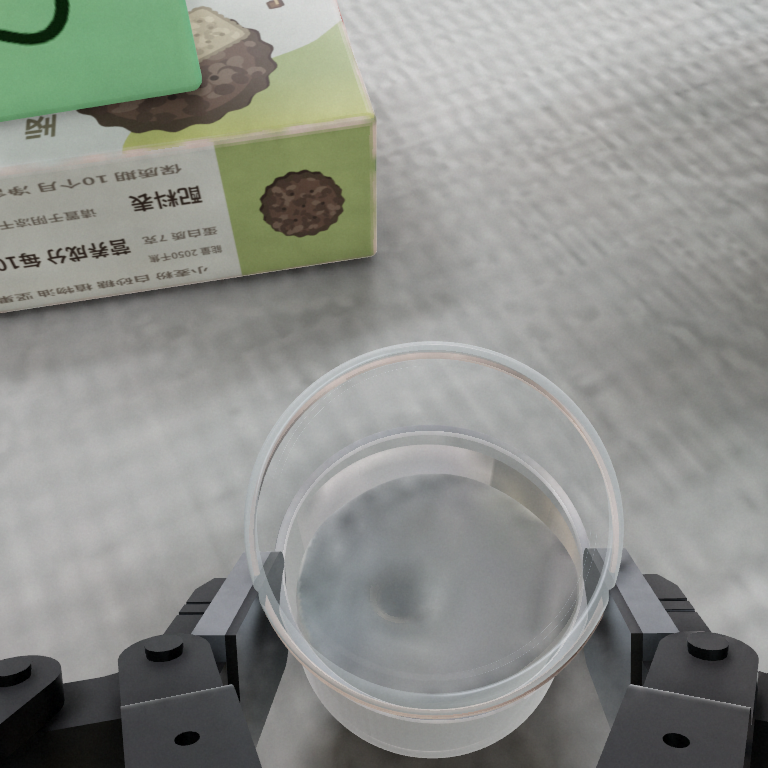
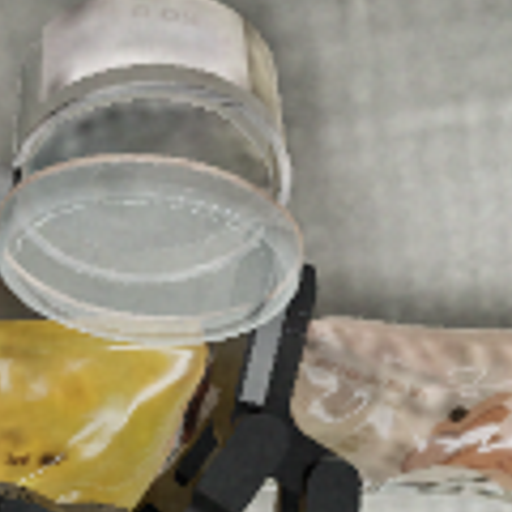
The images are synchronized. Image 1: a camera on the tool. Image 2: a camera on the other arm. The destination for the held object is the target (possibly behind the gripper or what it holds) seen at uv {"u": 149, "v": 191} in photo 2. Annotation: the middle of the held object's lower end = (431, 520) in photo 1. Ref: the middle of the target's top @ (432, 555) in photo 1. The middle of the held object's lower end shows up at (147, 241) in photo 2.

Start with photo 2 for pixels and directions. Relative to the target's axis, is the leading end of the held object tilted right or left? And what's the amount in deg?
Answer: Right, 7°
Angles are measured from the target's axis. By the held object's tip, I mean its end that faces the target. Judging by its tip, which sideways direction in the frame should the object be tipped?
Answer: Left
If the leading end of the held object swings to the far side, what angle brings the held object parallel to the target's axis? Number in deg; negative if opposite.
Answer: 11
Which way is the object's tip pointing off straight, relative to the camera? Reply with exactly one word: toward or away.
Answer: toward
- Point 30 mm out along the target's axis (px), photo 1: (437, 471)
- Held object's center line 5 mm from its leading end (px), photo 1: (430, 512)
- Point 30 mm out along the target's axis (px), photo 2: (153, 297)
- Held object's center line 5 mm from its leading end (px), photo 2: (145, 261)
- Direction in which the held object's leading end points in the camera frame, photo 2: [0.14, -0.86, 0.49]
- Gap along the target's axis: 14.4 mm
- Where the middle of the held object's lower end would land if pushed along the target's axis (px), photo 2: (145, 191)
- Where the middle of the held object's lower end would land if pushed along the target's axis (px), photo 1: (429, 556)
